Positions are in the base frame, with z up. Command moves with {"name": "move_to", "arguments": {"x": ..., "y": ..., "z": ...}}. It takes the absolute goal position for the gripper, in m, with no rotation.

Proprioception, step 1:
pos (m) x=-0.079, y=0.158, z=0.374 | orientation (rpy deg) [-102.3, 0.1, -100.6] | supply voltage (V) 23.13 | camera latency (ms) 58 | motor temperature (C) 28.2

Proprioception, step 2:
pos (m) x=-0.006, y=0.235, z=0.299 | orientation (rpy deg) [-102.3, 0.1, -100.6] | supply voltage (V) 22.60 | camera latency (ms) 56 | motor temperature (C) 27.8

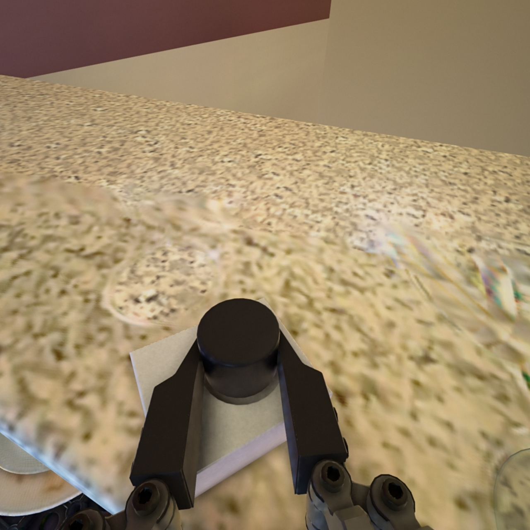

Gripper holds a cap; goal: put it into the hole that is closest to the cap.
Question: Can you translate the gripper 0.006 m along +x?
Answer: {"name": "move_to", "arguments": {"x": 0.000, "y": 0.235, "z": 0.299}}

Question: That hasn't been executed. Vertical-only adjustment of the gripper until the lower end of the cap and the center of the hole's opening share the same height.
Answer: {"name": "move_to", "arguments": {"x": -0.006, "y": 0.235, "z": 0.298}}

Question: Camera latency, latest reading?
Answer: 56 ms

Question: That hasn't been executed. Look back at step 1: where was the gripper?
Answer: x=-0.079, y=0.158, z=0.374
